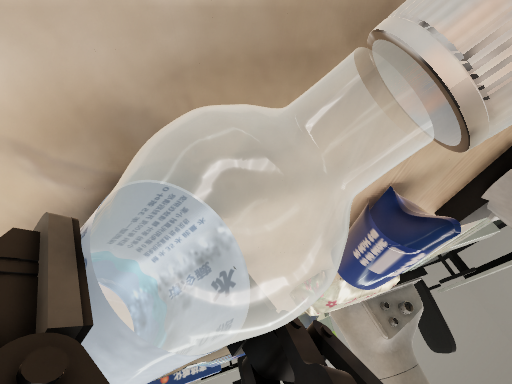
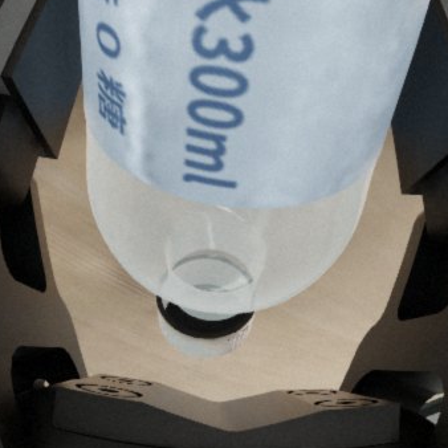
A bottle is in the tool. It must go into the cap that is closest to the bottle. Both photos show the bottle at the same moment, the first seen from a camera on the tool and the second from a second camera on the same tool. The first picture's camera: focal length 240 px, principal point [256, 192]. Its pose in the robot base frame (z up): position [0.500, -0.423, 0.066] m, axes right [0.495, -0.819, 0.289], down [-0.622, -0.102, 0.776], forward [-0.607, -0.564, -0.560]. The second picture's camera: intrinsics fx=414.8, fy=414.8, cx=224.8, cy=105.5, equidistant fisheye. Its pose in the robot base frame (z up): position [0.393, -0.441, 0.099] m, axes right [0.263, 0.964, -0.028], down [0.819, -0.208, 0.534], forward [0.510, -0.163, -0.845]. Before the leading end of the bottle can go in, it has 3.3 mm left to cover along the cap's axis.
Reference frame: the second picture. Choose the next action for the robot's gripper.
Tilt the bottle's back end 2 degrees left and 3 degrees to the far side, pivoting on its leading end. Move the bottle 1.3 mm left and 2.0 mm to the near side. Then slide it straight in.

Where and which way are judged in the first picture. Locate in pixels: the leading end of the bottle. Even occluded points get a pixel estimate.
[390, 97]

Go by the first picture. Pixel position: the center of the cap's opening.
[412, 94]

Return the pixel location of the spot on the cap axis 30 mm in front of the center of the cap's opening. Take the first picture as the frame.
[300, 177]

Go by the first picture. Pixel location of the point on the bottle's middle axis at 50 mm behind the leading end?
[230, 220]

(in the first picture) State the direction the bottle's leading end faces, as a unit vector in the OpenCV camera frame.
[0.74, -0.58, -0.34]

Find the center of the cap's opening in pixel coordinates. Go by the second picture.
[206, 294]

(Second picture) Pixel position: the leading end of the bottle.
[211, 283]

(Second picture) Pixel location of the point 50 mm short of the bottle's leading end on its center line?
[227, 165]

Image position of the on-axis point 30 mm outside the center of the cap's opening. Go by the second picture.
[209, 233]

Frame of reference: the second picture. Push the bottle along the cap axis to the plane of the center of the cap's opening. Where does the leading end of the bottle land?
[211, 288]

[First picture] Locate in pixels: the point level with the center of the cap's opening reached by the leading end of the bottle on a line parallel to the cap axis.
[405, 86]
